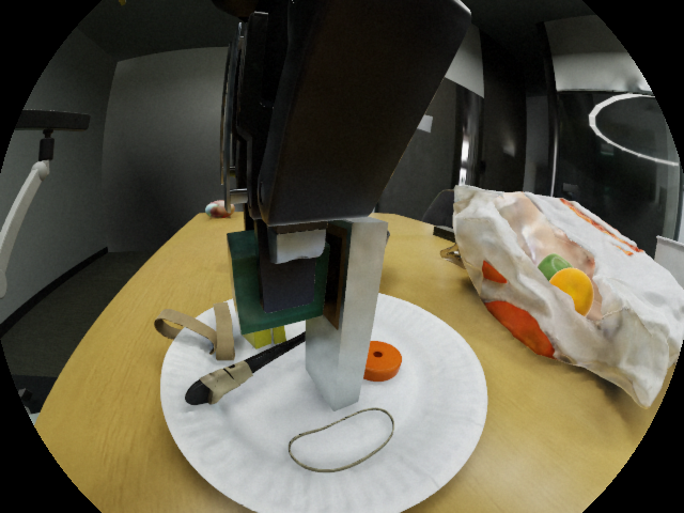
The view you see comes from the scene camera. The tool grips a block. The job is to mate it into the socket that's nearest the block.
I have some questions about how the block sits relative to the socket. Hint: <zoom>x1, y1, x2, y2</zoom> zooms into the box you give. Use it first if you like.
<zoom>210, 200, 370, 360</zoom>
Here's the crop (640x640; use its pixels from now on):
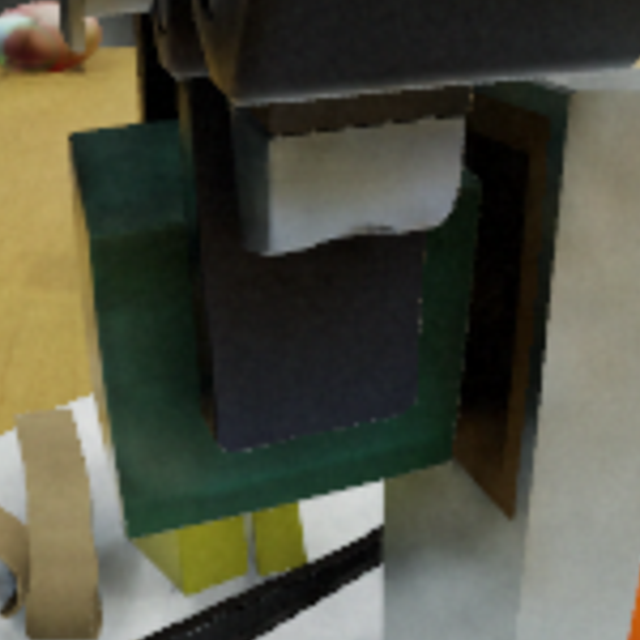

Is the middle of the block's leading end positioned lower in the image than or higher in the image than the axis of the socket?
Higher

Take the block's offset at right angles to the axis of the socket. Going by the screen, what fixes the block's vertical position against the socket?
Bring it lower

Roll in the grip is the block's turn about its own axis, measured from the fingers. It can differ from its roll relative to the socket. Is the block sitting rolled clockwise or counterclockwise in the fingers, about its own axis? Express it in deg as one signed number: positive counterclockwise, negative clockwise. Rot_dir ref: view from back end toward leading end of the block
-2

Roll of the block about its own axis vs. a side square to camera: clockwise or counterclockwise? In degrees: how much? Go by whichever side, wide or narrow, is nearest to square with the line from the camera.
34° clockwise

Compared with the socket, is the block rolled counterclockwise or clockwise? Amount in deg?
10° clockwise

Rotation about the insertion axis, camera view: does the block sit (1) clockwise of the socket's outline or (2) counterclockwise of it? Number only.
1

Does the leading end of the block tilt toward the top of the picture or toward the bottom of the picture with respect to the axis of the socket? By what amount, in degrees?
3° up

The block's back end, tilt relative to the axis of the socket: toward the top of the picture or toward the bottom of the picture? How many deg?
3° down

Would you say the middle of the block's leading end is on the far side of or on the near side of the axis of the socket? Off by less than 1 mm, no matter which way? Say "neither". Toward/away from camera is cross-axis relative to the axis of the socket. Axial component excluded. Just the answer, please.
Far side
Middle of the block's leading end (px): x=422, y=275
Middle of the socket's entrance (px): x=458, y=282
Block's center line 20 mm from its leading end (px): x=262, y=302
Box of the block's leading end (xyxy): [373, 90, 491, 461]
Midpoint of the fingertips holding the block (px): x=269, y=338
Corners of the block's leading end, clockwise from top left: x=389, y=90, x=491, y=182, x=459, y=461, x=373, y=340
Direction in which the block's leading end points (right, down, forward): [0.86, -0.13, 0.49]
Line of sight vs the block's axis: 67°
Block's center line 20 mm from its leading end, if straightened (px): x=262, y=293
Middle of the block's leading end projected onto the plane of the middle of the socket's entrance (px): x=446, y=272
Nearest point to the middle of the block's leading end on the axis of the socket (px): x=434, y=285
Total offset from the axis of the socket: 3.5 mm
